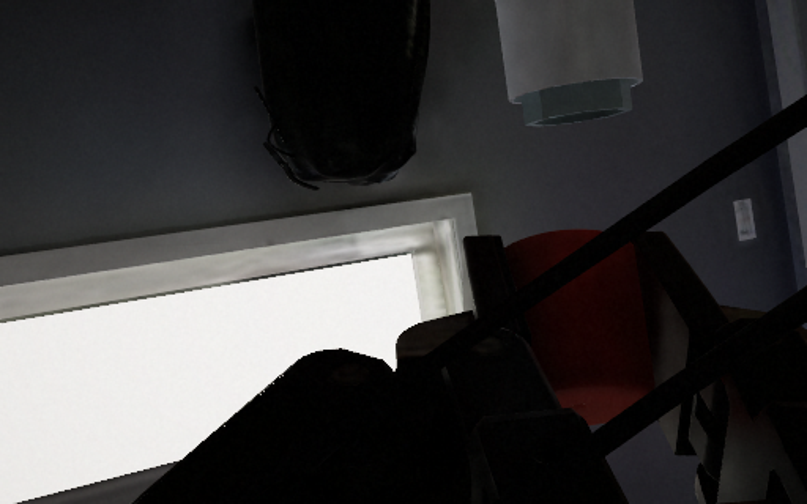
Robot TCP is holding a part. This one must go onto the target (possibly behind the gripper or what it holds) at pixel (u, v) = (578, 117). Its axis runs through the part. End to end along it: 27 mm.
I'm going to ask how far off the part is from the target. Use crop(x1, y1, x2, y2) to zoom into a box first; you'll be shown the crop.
crop(367, 50, 807, 490)
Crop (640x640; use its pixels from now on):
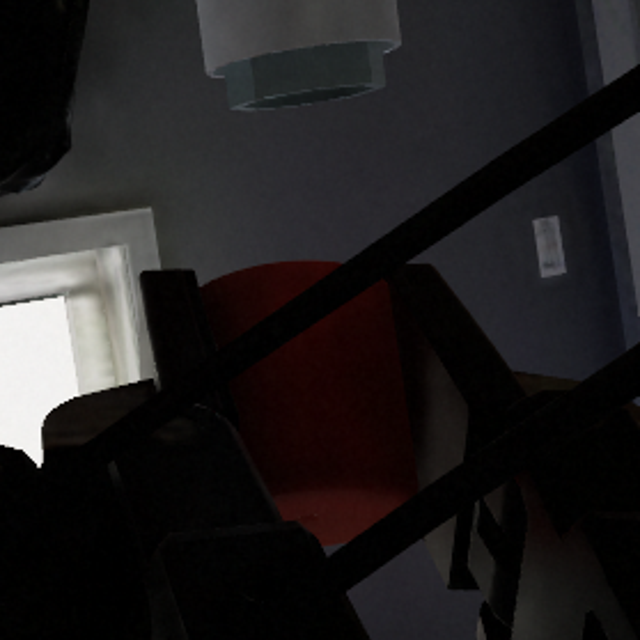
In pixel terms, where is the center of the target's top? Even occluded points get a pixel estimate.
(307, 97)
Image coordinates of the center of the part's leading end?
(283, 309)
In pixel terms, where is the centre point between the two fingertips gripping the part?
(280, 343)
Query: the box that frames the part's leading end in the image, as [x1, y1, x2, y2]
[175, 259, 392, 354]
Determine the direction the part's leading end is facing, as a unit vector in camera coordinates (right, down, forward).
[-0.04, -0.89, 0.45]
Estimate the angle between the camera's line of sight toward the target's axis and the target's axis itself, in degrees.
84
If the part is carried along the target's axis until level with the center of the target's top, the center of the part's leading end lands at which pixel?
(257, 104)
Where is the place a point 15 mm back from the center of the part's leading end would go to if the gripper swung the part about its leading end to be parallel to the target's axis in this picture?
(298, 431)
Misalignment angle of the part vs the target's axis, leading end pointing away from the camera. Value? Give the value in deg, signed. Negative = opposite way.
28
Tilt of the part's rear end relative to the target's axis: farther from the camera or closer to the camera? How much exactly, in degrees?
28 degrees closer
